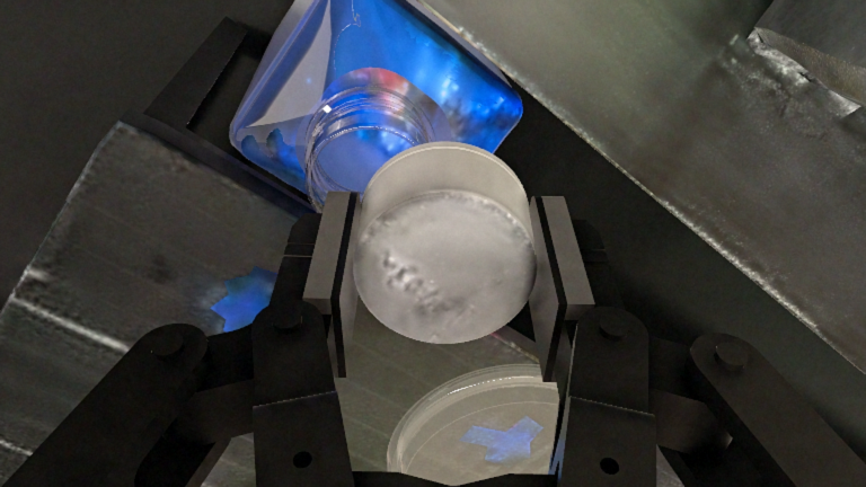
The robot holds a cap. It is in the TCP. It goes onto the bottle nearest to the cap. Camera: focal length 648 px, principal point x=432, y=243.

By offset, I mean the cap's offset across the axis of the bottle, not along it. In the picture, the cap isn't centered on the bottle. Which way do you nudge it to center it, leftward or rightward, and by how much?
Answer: Leftward, 17.0 mm
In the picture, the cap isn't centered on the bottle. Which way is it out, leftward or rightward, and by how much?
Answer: Rightward, 17.0 mm
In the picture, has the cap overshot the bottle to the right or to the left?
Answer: It has overshot to the right.
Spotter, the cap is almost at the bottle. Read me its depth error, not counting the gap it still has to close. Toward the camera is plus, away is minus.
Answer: -3.4 mm
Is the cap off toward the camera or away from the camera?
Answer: away from the camera
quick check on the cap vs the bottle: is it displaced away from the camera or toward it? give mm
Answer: away from the camera, 3.4 mm
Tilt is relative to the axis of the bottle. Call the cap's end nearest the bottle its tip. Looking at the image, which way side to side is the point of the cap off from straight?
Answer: Right
